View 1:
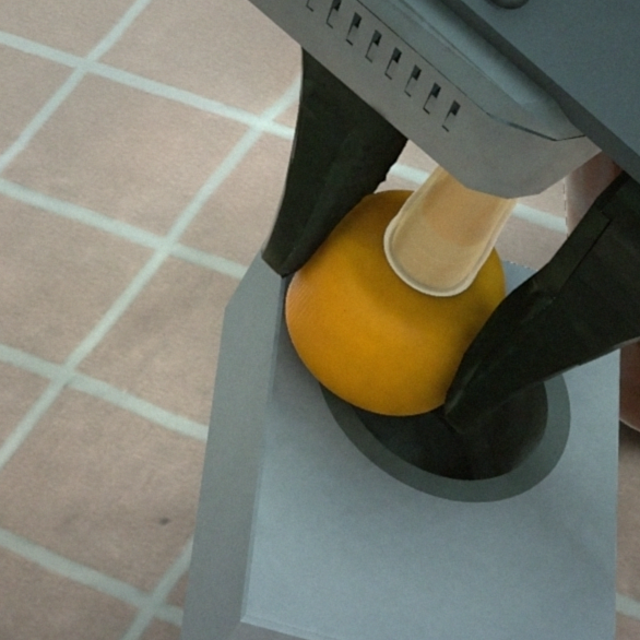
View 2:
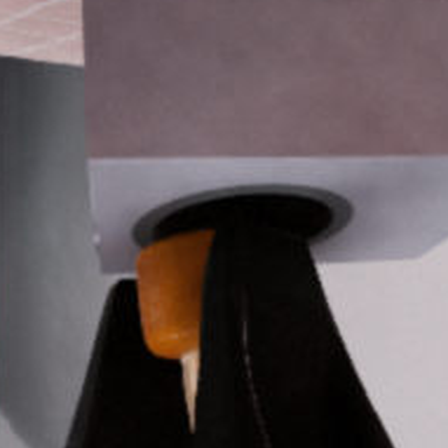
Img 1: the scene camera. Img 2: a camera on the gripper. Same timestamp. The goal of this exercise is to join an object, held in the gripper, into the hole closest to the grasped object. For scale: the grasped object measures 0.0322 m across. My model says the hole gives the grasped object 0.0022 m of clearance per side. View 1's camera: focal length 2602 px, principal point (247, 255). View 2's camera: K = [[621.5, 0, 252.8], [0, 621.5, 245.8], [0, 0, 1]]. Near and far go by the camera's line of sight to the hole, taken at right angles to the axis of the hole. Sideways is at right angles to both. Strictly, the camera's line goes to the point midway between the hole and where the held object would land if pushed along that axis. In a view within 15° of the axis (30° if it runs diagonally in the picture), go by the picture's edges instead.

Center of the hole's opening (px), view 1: (444, 382)
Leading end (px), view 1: (377, 330)
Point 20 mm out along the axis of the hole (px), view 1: (494, 314)
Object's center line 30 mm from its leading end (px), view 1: (452, 227)
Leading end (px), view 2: (209, 253)
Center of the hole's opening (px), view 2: (243, 228)
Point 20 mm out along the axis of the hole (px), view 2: (254, 326)
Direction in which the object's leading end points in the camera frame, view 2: [-0.13, -0.94, 0.31]
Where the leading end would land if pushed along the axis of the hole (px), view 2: (209, 249)
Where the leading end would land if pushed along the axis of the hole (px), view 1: (374, 334)
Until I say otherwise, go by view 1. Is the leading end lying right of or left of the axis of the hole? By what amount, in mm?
Left, 13.6 mm
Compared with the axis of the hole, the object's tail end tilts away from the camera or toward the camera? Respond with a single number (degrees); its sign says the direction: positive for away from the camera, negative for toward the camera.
0
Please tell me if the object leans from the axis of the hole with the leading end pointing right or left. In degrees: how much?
Left, 1°
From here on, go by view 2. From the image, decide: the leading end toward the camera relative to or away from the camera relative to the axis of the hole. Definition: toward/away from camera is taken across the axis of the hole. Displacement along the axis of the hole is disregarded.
Away
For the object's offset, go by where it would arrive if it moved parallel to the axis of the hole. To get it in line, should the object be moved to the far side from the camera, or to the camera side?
To the camera side, 11.3 mm.
